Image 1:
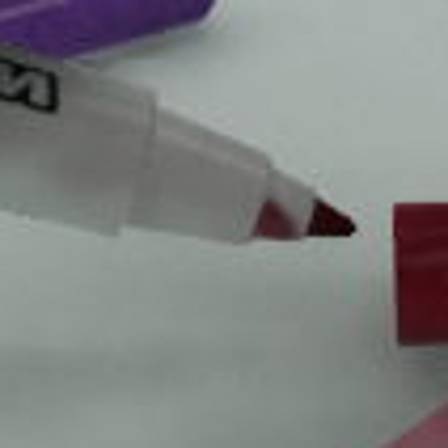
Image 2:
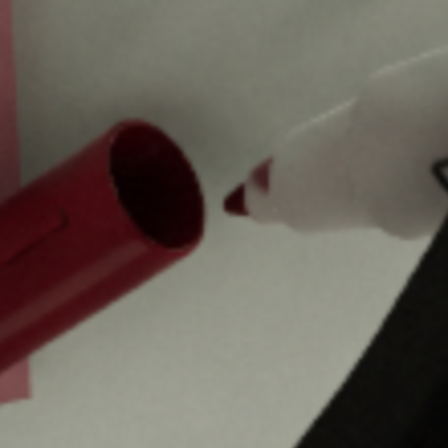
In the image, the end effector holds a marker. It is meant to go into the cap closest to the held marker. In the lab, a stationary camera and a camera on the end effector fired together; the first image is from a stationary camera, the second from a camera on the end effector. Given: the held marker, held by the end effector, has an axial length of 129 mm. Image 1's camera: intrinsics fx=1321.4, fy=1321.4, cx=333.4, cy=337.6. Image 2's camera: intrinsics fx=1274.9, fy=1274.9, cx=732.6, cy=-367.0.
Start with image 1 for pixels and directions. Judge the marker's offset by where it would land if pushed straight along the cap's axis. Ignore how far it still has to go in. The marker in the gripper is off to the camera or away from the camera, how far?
Away from the camera, 3.2 mm.
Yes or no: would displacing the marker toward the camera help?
Yes
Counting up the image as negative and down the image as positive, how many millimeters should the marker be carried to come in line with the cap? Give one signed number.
+5.0 mm
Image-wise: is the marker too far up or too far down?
Too far up
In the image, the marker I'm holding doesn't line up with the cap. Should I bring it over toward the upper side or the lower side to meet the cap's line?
lower
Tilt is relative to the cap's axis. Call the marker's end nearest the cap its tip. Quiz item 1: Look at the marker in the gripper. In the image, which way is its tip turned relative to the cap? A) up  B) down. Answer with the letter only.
B
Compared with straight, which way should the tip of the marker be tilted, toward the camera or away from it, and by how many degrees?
Toward the camera, 18°
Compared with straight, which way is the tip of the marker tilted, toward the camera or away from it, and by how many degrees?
Away from the camera, 18°
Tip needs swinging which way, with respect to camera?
Toward the camera.
